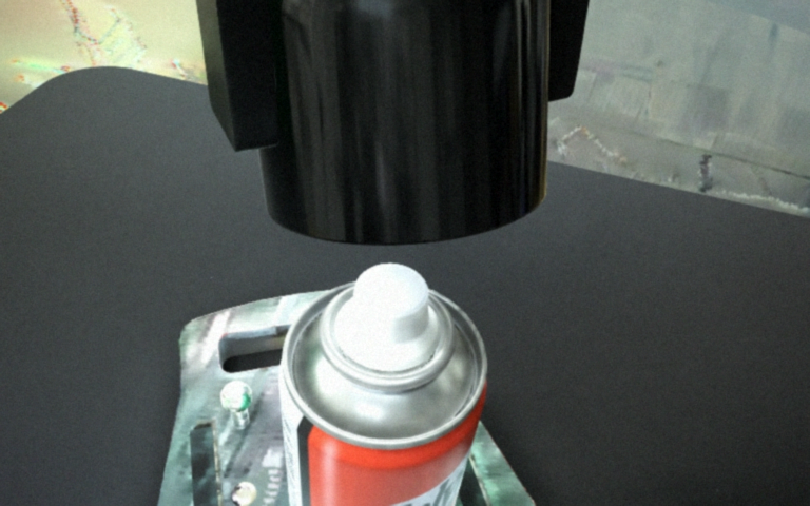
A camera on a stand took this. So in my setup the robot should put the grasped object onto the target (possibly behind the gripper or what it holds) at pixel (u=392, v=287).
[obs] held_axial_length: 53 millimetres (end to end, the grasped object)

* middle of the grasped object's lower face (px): (405, 190)
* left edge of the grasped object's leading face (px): (269, 197)
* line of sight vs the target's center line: 43°
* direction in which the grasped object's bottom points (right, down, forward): [0.06, 0.91, 0.41]
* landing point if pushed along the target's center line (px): (395, 288)
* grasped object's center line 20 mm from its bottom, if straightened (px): (415, 98)
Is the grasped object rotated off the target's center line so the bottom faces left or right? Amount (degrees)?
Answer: 9° right
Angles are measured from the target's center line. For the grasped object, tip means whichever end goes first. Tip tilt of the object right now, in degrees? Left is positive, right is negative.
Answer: -9°
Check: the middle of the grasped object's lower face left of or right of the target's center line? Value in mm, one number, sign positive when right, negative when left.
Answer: 0.7
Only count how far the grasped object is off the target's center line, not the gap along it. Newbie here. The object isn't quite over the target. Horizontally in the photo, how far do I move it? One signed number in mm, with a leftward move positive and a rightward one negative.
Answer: +0.7 mm
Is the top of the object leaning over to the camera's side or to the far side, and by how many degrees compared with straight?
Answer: To the far side, 19 degrees.
